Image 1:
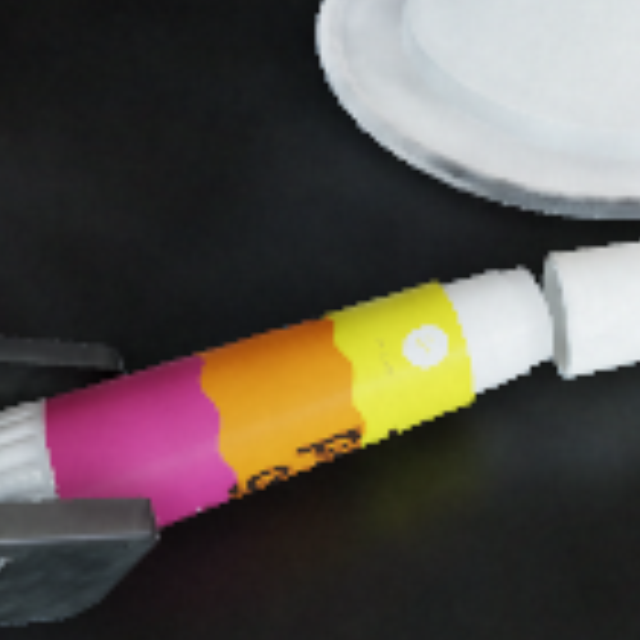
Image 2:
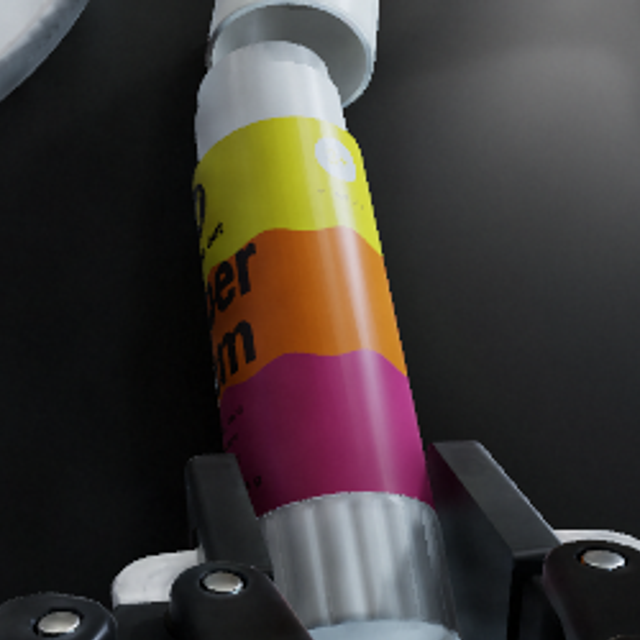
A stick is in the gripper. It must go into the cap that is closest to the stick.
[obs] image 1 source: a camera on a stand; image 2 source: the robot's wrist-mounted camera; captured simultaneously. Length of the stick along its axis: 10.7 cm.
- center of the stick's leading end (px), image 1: (533, 313)
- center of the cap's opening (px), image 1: (555, 315)
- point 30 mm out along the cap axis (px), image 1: (422, 340)
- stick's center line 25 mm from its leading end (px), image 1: (430, 349)
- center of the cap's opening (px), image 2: (288, 64)
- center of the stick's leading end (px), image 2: (262, 90)
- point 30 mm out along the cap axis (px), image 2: (270, 195)
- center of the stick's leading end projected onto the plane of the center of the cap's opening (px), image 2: (265, 72)
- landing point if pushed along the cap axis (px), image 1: (551, 309)
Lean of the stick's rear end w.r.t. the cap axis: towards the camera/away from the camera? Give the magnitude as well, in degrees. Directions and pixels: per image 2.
2 degrees towards
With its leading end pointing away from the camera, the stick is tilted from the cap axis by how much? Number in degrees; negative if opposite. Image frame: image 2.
2
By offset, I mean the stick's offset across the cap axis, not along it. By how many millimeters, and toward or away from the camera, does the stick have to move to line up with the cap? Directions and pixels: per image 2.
2.6 mm toward the camera.
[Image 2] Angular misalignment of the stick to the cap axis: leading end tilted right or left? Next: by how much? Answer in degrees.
13 degrees left
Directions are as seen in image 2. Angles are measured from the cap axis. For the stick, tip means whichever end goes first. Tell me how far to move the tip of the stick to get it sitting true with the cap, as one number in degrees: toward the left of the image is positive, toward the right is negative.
-13°
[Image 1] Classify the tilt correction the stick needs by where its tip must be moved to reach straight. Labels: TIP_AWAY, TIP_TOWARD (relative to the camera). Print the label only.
TIP_TOWARD
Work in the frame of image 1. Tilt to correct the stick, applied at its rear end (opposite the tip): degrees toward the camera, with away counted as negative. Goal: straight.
-10°
